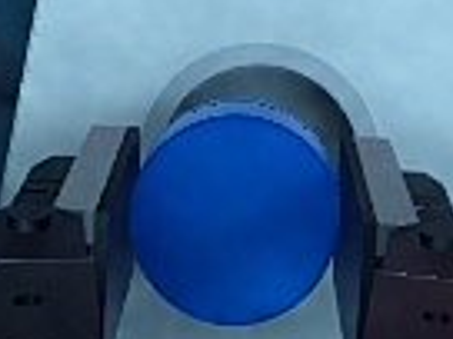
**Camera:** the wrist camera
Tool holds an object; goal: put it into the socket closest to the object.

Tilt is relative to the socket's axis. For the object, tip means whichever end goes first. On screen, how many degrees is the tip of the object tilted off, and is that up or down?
5°, down
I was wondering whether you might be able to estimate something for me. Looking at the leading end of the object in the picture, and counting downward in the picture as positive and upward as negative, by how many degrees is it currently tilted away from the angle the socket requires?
+5°
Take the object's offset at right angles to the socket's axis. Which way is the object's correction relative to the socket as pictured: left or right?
Right
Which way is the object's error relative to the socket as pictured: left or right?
Left
